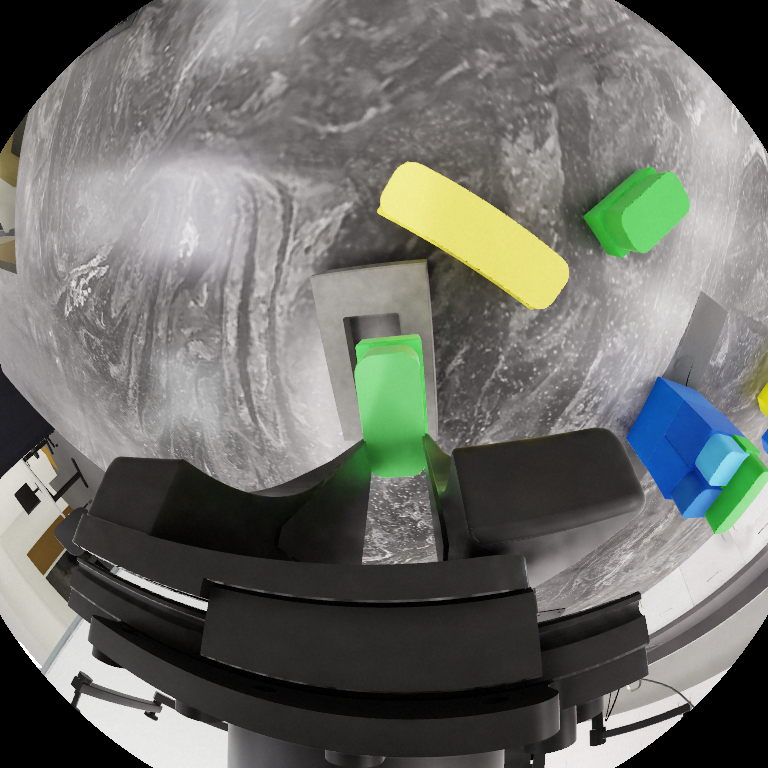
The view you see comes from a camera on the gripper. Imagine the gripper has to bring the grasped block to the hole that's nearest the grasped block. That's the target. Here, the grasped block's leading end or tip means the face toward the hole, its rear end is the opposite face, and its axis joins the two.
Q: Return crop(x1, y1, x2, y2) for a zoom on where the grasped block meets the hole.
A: crop(240, 230, 490, 480)
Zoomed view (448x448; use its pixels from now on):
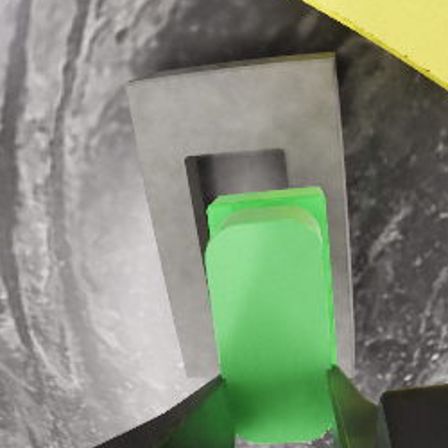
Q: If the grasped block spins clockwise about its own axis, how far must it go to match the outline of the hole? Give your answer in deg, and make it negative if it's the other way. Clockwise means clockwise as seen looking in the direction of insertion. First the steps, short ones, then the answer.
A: Across its leading end, its midline runs from (229, 296) to (329, 288)
Matched to the hole, that would run from (229, 296) to (329, 288)
So it's rolled about 0°
Final answer: 0
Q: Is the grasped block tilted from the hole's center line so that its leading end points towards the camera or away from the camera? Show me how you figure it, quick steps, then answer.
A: Leading end at (279, 292)
30 mm back along its center line: (274, 328)
If it were straight, that would be at (264, 348)
The difference has a component of 20.3 px towards the camera
At about 3.14 px/mm, that's 20.3 / 3.14 = 6.5 mm
Its rear end leans asin(6.5 / 30) = 13° that way, so its leading end points away from the camera
Final answer: away
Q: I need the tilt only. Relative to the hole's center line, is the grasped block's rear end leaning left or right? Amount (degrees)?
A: right, 1°
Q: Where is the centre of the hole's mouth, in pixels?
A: (246, 243)
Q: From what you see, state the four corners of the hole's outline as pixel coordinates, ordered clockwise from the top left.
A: (183, 156), (284, 147), (303, 323), (214, 324)
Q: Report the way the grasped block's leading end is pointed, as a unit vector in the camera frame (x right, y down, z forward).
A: [0.07, -0.28, 0.96]
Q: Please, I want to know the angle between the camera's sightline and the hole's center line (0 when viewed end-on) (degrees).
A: 27°
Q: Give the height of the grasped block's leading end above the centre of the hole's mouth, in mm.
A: 23.9 mm
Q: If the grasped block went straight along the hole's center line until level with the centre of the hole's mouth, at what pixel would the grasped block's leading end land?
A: (288, 258)
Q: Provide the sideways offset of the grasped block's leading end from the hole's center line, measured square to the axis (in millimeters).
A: 15.4 mm
